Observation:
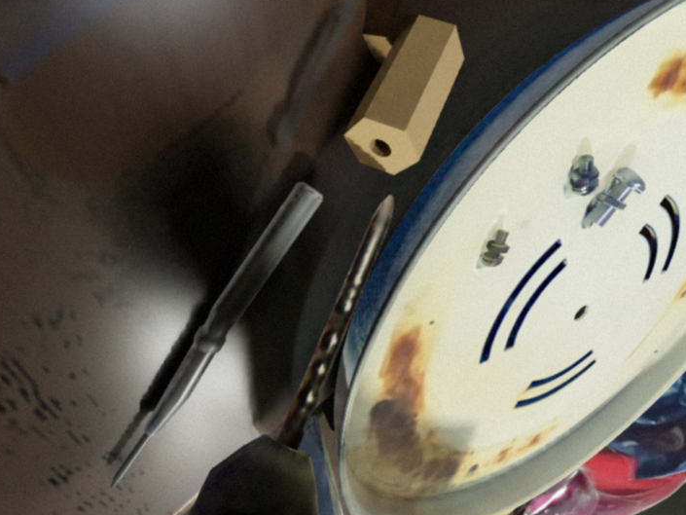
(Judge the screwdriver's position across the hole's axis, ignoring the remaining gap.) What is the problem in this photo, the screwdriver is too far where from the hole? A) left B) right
B
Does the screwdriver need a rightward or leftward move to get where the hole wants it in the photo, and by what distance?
Leftward, 6.6 mm
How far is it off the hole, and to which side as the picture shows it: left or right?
6.6 mm to the right
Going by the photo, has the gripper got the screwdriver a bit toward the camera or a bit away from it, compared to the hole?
A bit away from the camera, 8.8 mm.
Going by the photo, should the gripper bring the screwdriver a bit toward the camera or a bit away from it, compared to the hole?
A bit toward the camera, 8.8 mm.
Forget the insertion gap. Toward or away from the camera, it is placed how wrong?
Too far away from the camera
